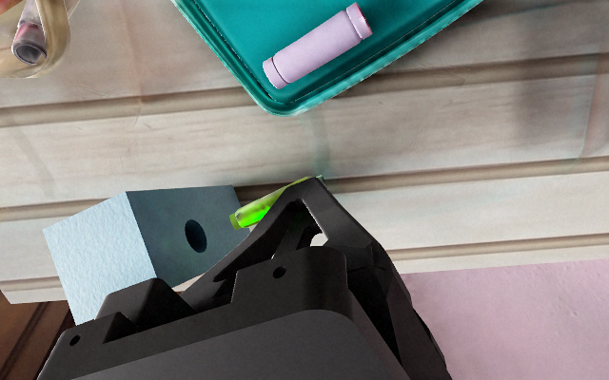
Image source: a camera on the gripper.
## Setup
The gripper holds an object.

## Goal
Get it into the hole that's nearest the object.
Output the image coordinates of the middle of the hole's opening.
(196, 236)
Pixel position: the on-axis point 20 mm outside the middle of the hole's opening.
(237, 219)
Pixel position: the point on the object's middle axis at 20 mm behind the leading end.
(276, 204)
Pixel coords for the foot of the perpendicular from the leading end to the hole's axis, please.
(226, 223)
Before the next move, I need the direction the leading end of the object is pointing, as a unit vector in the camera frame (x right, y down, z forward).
[-0.92, 0.39, 0.09]
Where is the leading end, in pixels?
(233, 222)
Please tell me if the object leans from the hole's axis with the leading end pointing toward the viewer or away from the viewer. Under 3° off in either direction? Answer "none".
Toward
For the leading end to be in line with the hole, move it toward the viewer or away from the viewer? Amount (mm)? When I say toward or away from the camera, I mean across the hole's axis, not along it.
6 mm toward
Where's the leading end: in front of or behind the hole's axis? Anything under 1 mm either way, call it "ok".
Behind
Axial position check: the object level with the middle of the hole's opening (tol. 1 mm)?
No
